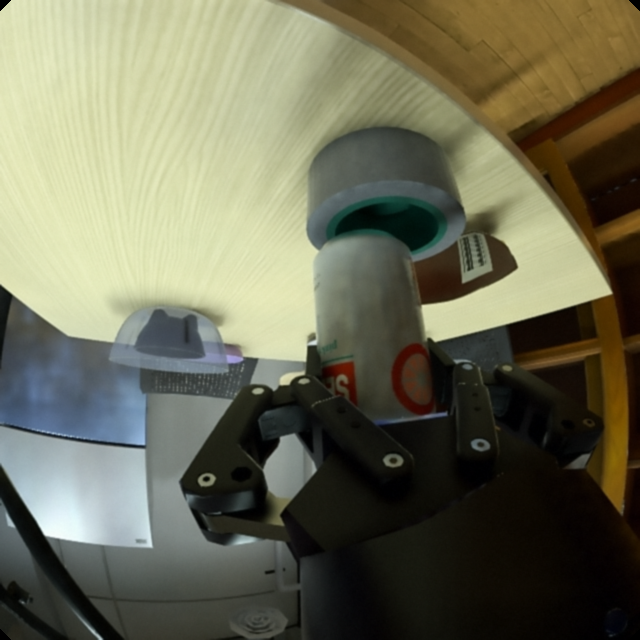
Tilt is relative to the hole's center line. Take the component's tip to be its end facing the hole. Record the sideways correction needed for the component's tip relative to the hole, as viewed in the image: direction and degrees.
Right, 4.0°

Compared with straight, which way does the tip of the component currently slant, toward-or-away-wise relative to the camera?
Away from the camera

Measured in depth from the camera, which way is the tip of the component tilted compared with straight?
Away from the camera

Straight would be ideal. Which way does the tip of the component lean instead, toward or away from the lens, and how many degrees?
Away from the lens, 1.6°

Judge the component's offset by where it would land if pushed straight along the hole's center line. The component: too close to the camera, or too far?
Too far

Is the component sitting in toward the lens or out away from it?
out

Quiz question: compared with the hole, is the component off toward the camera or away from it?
Away from it

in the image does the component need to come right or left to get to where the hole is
right

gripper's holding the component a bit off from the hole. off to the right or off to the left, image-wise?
to the left
